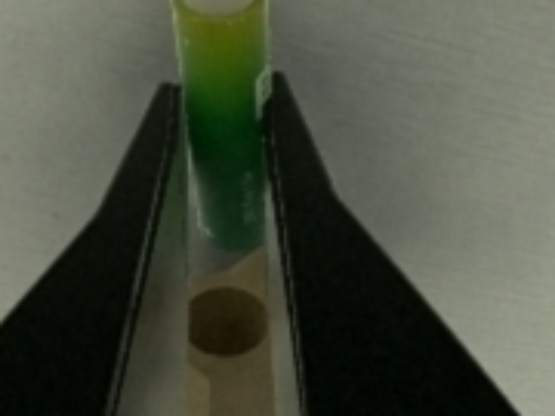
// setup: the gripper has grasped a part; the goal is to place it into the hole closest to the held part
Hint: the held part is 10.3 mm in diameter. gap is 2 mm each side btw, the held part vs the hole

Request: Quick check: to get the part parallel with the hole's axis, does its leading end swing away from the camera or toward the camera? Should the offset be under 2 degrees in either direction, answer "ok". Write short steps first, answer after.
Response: Leading end at (235, 228)
30 mm back along its center line: (225, 83)
If it were straight, that would be at (237, 56)
The difference has a component of 24.2 px toward the camera
At about 5.03 px/mm, that's 24.2 / 5.03 = 4.8 mm
Its back end leans asin(4.8 / 30) = 9° that way, so its leading end points away from the camera
Answer: Toward
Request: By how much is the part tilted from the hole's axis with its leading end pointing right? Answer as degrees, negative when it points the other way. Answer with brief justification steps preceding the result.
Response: Leading end at (235, 228)
30 mm back along its center line: (225, 83)
If it were straight, that would be at (237, 56)
The difference has a component of 11.6 px left
At about 8.43 px/mm, that's 11.6 / 8.43 = 1.4 mm
Its back end leans asin(1.4 / 30) = 3° that way, so its leading end points right
Answer: 3
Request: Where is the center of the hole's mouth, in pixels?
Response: (225, 321)
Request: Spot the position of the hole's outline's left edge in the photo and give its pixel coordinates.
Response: (180, 320)
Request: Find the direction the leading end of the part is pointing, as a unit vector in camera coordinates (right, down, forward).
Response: [0.12, 0.59, 0.80]
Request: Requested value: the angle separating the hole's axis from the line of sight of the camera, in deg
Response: 38
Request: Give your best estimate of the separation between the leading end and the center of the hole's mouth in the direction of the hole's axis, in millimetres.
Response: 23.3
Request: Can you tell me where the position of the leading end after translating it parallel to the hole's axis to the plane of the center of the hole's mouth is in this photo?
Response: (234, 328)
